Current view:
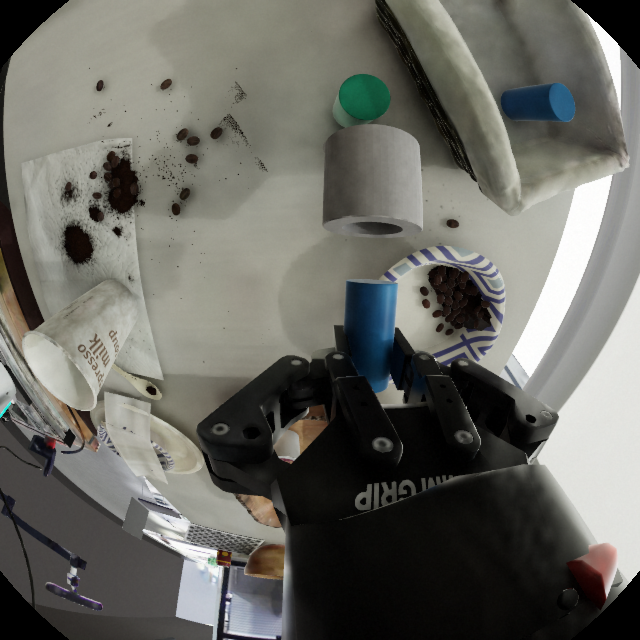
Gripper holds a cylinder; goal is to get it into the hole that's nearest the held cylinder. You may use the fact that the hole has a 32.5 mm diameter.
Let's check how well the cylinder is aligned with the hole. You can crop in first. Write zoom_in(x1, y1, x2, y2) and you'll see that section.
zoom_in(180, 180, 450, 450)
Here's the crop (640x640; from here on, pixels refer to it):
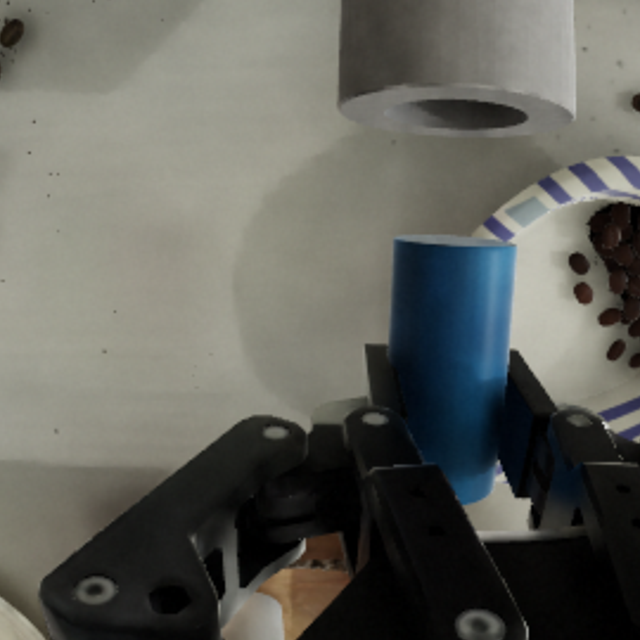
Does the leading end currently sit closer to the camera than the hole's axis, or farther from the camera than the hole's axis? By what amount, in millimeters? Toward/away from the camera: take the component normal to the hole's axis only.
Can't tell exactly from this view: somewhere between 6 mm closer and 6 mm farther. A closer look or another angle would help.
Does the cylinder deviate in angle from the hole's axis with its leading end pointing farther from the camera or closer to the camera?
Closer
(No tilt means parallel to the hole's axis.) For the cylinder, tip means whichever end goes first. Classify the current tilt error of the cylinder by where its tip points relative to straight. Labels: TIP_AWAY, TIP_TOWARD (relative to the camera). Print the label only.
TIP_TOWARD
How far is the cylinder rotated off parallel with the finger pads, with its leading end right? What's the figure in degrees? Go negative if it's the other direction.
-1
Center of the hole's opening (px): [456, 115]
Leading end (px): [455, 240]
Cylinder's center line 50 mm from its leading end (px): [440, 444]
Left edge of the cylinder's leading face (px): [393, 236]
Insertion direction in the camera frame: [0.03, -0.99, -0.12]
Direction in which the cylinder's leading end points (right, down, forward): [0.03, -0.97, -0.23]
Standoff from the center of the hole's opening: 28 mm
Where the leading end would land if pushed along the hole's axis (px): [458, 118]
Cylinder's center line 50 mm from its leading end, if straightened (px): [443, 452]
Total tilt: 6°
